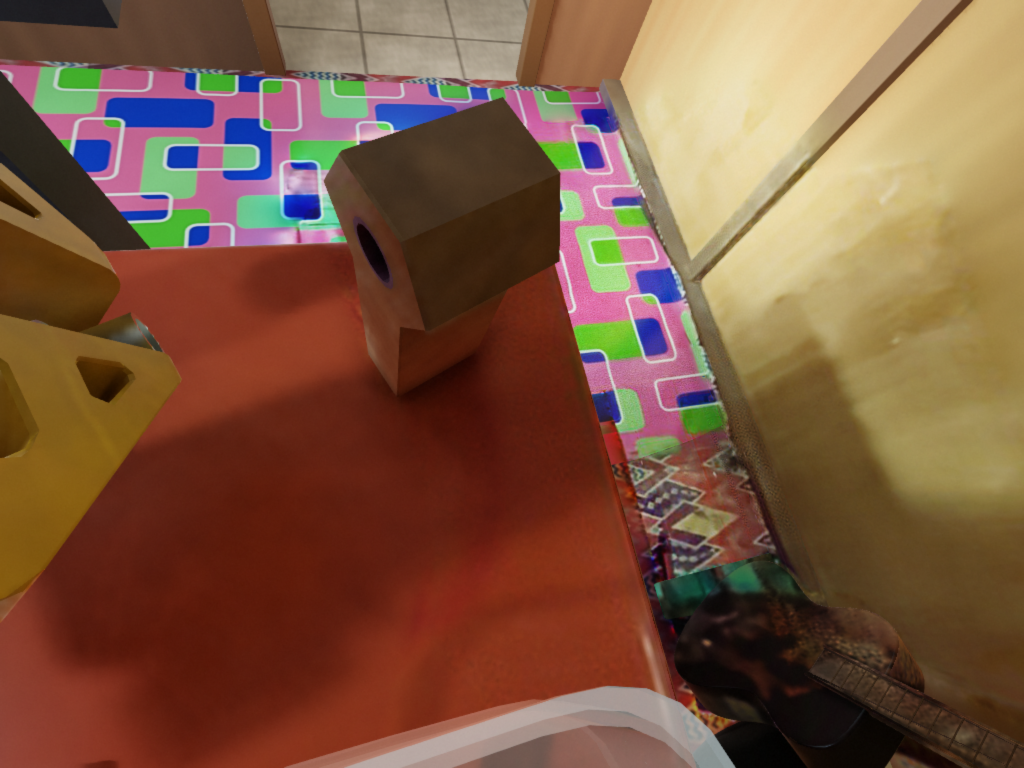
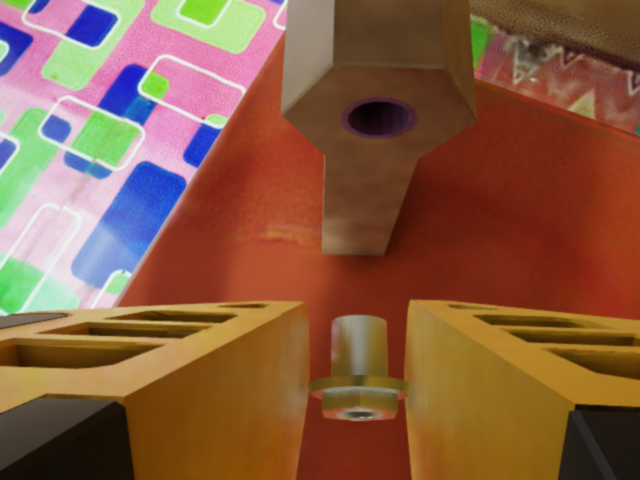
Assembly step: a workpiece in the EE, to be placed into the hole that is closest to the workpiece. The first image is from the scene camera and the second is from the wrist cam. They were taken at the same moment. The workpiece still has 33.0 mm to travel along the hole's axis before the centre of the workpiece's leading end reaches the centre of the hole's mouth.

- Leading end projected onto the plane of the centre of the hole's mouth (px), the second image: [360, 124]
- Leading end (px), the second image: [359, 322]
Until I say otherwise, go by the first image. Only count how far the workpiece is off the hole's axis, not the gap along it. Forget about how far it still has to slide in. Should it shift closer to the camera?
Yes
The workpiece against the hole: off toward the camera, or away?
away
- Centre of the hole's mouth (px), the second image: [378, 119]
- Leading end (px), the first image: [150, 338]
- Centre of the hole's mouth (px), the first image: [373, 254]
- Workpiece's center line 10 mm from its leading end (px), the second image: [359, 393]
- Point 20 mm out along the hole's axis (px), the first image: [249, 307]
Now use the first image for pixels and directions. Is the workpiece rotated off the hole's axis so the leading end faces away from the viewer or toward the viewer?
Away
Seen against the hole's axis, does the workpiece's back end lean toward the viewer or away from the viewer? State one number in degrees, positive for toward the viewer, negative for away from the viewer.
+2.3
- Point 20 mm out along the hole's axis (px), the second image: [379, 234]
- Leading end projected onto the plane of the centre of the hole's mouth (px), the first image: [364, 247]
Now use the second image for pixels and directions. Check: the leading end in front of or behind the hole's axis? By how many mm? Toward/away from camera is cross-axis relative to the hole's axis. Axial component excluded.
Behind, 1.6 mm
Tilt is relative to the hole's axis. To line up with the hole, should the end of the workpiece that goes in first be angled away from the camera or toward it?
toward
